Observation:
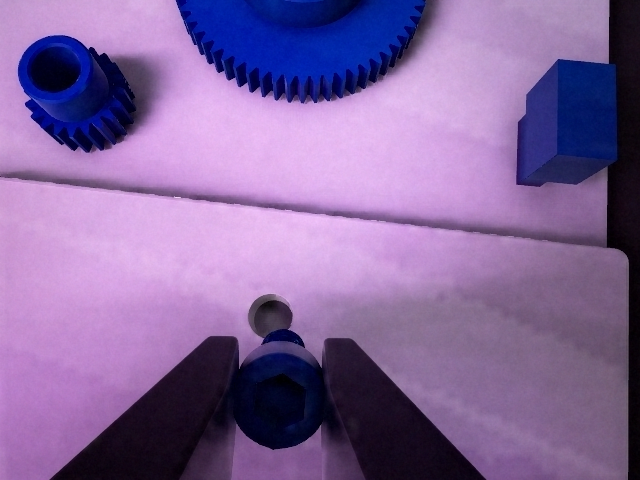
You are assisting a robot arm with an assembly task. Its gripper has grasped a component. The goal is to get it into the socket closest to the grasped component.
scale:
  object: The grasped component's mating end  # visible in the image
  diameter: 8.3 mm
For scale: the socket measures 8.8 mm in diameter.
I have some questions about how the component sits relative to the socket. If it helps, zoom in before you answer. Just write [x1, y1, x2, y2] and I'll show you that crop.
[180, 260, 380, 460]
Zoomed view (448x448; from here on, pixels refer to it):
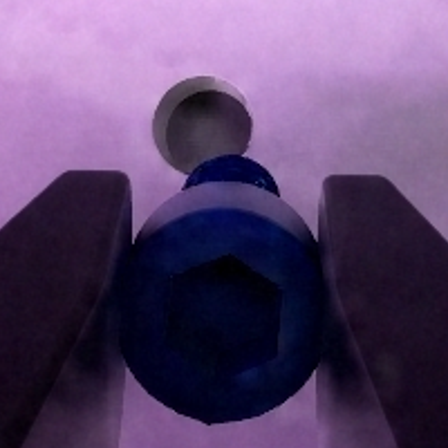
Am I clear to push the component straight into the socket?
Not yet. Swing the component's upper end 13° up in the image, pivoting on its lower end. Move the component 3 mm left and 7 mm up in the image. Then guide it straight in.
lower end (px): [230, 204]
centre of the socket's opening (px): [203, 125]
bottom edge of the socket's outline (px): [202, 175]
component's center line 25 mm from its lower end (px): [220, 297]
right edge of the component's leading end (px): [281, 204]
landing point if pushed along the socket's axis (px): [234, 203]
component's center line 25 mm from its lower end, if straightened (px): [218, 204]
